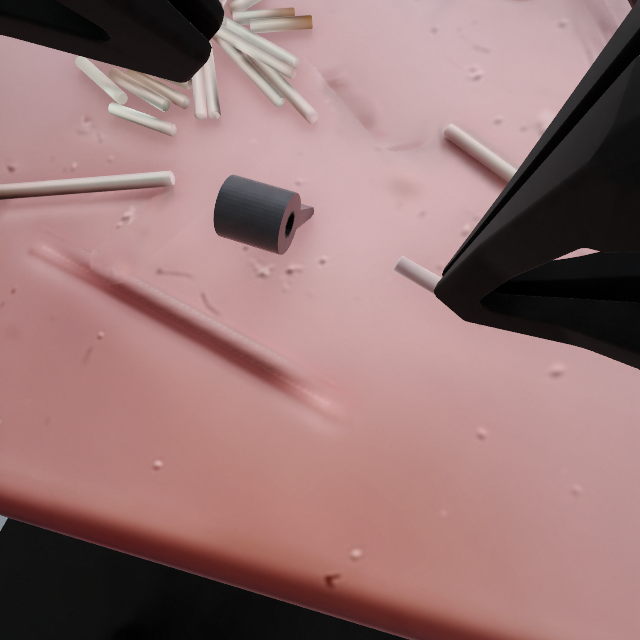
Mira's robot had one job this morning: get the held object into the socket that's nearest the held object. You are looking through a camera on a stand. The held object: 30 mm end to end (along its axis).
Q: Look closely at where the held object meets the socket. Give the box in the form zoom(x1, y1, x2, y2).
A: zoom(260, 140, 500, 380)
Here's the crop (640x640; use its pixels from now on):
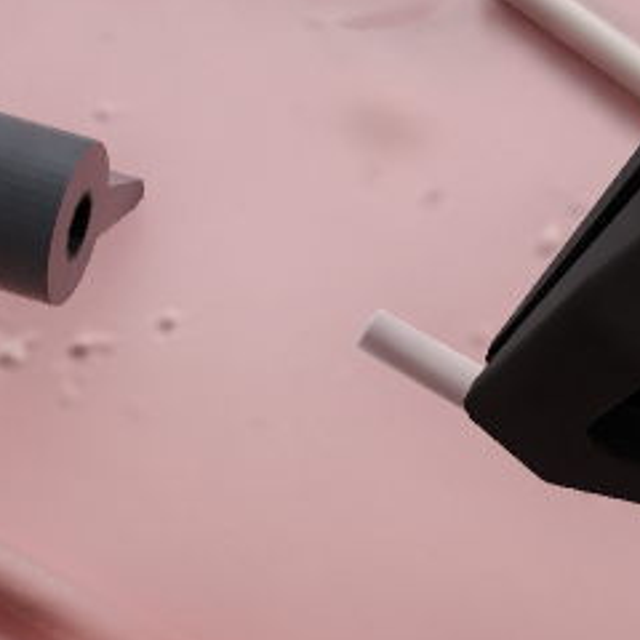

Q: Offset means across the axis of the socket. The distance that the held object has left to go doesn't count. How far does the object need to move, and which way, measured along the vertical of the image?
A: 1.8 mm toward the top

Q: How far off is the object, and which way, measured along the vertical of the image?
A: 1.8 mm toward the bottom

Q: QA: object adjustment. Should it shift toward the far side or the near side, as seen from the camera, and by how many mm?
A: Far side, 7.5 mm

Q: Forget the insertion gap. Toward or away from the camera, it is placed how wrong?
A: Too much toward the camera

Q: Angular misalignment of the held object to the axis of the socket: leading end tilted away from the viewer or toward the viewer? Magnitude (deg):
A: Toward, 5.9°

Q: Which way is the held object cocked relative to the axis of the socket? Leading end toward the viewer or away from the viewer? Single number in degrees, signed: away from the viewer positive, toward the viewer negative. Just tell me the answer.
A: -5.9

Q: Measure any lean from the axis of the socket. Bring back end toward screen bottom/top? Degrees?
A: Toward screen top, 12.7°
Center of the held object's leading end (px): (365, 327)
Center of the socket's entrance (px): (79, 225)
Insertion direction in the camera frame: [-0.94, -0.31, 0.14]
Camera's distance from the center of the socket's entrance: 14.4 cm
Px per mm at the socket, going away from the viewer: 2.2
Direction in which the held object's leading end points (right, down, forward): [-0.87, -0.49, 0.00]
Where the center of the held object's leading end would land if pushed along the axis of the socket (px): (58, 235)
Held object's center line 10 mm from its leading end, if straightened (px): (454, 354)
